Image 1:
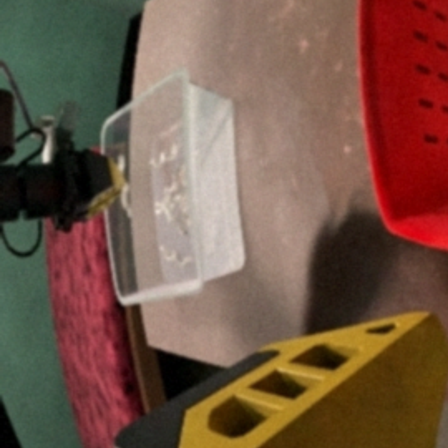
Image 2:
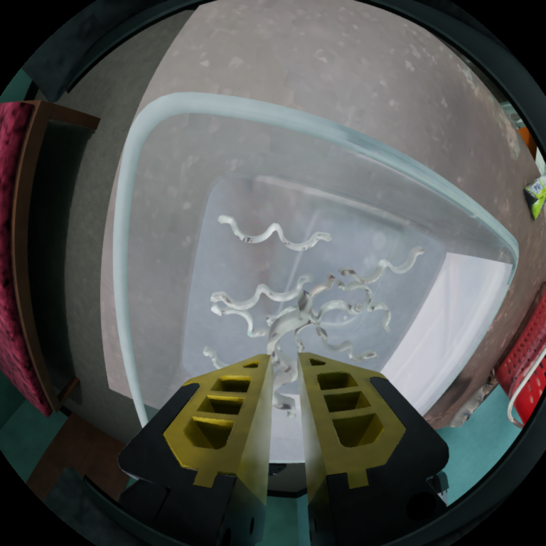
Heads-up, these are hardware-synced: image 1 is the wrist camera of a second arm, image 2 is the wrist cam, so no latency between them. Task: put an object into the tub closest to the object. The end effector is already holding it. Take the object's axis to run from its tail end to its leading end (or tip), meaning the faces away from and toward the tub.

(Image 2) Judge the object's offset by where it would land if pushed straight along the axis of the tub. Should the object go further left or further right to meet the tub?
right

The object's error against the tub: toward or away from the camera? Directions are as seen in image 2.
Toward

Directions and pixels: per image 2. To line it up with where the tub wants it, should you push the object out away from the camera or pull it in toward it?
Push out

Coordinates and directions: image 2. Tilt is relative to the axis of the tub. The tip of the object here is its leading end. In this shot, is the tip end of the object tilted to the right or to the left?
It's tilted to the right.

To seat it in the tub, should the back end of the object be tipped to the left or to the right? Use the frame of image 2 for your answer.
right
